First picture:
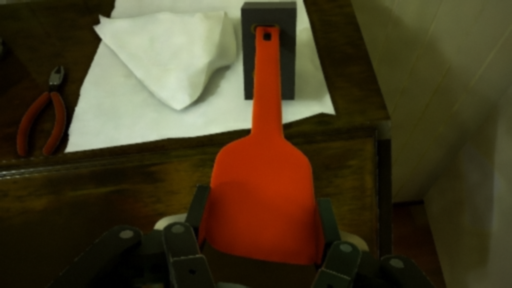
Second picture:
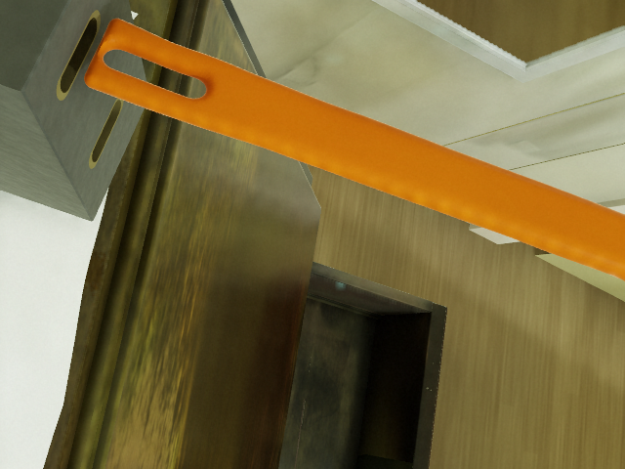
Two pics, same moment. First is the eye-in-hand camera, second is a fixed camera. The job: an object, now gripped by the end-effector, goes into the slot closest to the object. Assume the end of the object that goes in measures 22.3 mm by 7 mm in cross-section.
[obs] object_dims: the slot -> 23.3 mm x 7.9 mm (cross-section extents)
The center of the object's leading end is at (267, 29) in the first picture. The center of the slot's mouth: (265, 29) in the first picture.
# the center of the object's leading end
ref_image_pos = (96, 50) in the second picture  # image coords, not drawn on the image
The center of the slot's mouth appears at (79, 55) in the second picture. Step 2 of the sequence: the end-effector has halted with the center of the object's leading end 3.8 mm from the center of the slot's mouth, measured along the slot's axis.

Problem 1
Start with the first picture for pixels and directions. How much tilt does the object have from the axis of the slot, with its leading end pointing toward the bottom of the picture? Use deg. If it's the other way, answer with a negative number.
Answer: -10.0
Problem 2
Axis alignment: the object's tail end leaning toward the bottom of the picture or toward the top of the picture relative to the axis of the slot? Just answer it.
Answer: down
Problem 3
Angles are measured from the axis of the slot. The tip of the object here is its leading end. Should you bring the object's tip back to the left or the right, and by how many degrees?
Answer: The right, 2.7°
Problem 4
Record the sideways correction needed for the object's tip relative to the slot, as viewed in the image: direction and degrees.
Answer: Right, 2.7°
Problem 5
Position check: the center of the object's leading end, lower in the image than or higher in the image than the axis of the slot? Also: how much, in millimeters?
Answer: 1 mm higher
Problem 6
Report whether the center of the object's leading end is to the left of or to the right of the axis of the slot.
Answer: right
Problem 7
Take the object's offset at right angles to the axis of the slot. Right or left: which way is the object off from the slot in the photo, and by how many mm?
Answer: Right, 3 mm
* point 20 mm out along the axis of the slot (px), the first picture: (264, 34)
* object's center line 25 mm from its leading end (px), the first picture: (267, 40)
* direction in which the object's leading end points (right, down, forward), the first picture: [0.03, -0.63, 0.77]
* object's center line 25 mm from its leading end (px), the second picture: (184, 84)
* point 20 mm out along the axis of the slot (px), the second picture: (148, 78)
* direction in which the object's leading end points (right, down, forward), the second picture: [-0.93, -0.33, -0.17]
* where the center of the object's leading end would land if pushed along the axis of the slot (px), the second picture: (83, 45)
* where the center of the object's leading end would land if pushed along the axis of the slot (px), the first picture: (268, 28)
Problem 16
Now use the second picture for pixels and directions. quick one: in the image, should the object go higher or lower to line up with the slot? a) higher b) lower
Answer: b
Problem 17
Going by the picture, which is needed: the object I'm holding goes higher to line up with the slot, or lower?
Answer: lower
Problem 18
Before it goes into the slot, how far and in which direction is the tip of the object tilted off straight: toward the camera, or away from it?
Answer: 10.1° toward the camera
